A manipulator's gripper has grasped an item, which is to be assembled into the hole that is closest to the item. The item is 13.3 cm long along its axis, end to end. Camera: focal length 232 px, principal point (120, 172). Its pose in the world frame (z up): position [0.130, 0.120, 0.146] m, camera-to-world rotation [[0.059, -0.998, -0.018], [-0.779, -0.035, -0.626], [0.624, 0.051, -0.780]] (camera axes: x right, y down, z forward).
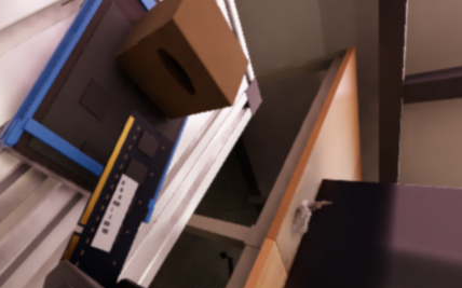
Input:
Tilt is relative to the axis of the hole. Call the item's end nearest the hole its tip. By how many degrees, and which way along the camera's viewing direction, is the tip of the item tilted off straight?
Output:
5° toward the camera
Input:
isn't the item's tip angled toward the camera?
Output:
yes
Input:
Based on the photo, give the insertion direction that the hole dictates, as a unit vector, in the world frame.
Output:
[0.88, -0.48, 0.00]
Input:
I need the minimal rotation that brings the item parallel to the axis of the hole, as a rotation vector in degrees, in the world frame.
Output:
[1, 2, -4]
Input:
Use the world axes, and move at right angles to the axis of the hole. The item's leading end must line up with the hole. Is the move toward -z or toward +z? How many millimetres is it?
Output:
-z, 6.8 mm
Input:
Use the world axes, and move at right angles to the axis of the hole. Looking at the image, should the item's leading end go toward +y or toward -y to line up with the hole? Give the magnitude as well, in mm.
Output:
-y, 3.6 mm
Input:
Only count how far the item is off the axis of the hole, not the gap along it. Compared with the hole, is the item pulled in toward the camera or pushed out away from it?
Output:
Pulled in
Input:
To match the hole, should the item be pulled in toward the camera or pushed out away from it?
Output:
Pushed out
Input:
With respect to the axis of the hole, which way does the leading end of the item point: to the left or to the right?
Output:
left
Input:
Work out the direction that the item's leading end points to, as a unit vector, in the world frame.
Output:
[0.91, -0.41, 0.05]
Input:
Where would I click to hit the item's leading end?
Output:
(153, 127)
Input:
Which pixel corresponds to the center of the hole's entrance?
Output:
(178, 73)
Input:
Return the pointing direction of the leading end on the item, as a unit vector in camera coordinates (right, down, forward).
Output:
[0.40, -0.89, 0.21]
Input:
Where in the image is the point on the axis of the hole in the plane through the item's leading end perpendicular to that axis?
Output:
(148, 133)
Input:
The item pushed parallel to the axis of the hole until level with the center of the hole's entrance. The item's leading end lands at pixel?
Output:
(184, 63)
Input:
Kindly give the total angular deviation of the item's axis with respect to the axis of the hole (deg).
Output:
5°
